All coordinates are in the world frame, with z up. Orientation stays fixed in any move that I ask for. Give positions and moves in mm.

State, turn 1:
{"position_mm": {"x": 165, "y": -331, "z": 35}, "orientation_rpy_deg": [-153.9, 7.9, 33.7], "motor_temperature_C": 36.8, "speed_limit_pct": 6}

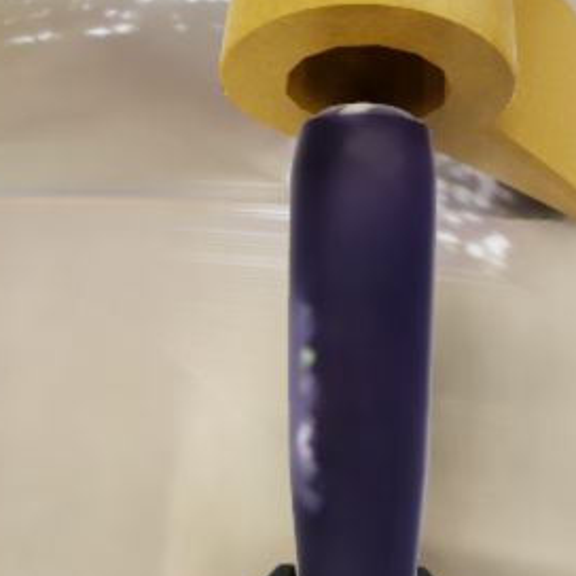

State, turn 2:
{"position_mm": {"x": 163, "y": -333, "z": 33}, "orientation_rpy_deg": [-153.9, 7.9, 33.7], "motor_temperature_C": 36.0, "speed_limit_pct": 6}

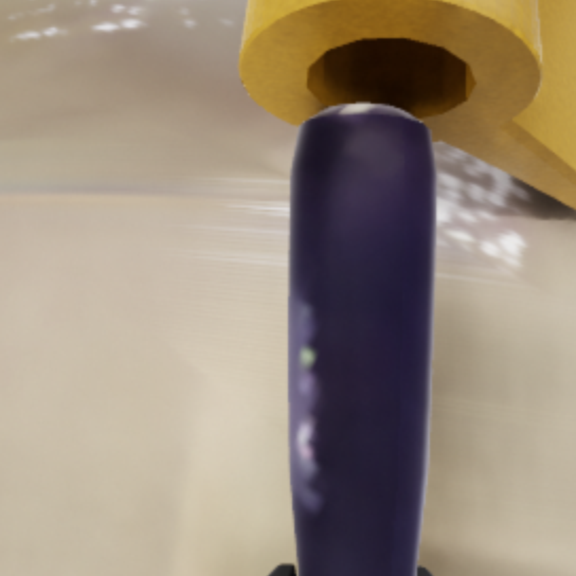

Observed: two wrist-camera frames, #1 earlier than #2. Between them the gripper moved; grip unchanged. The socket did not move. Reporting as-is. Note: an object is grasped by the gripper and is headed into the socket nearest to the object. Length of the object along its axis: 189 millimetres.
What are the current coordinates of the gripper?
{"x": 163, "y": -333, "z": 33}
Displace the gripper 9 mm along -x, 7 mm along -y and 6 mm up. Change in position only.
{"x": -9, "y": -7, "z": 6}
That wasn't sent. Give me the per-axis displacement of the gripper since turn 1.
{"x": -2, "y": -2, "z": -2}
